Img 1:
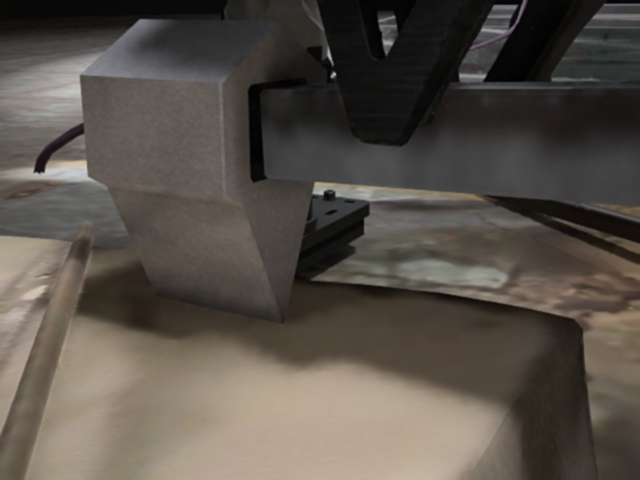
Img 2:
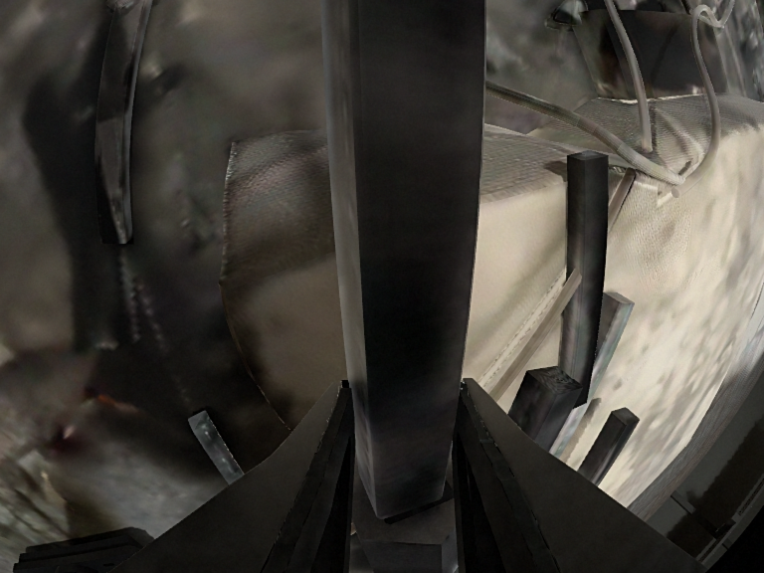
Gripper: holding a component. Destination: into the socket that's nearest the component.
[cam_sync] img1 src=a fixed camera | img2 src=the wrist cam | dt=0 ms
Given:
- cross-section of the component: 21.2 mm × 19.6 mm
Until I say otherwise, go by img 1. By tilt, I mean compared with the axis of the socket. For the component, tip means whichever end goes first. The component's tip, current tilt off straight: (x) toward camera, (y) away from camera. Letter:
y

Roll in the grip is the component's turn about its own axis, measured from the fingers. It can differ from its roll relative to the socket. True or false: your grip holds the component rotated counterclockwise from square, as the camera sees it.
True

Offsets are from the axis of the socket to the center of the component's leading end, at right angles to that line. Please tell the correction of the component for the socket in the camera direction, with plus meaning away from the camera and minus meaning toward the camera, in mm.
-2.7 mm

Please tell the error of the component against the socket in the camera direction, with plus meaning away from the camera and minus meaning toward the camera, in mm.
+2.7 mm

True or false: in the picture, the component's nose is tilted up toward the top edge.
False
